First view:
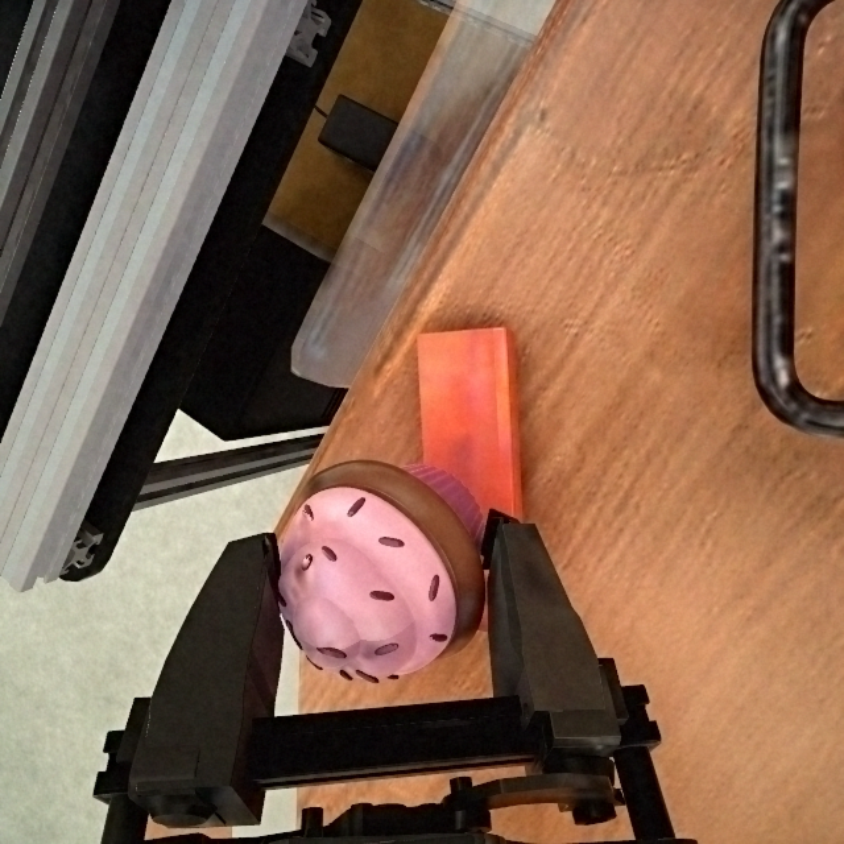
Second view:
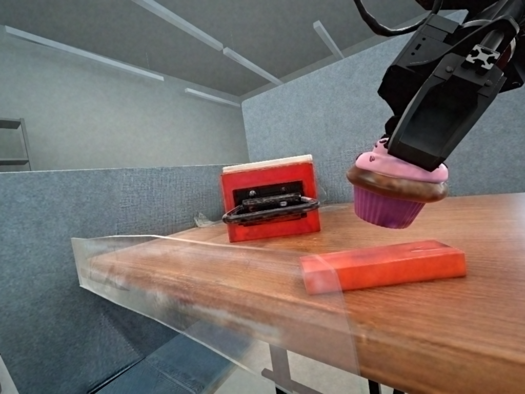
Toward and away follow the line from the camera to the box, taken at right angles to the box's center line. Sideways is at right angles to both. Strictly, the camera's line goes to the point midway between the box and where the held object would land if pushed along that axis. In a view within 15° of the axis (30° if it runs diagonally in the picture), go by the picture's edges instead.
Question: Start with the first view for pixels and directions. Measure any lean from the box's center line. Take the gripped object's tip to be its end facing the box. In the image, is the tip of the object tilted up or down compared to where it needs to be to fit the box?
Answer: up

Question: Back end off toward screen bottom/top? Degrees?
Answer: Toward screen bottom, 15°

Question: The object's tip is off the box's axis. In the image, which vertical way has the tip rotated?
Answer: Up

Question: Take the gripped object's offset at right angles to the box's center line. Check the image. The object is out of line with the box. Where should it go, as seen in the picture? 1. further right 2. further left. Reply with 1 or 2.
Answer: 1

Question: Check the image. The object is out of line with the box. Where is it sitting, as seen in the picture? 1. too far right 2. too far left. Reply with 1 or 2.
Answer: 2

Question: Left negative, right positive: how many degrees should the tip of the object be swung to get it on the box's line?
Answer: -13°

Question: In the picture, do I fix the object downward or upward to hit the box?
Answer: Fix it upward in the picture.

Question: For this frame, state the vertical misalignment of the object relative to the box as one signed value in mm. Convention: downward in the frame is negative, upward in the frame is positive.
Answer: -5.2 mm
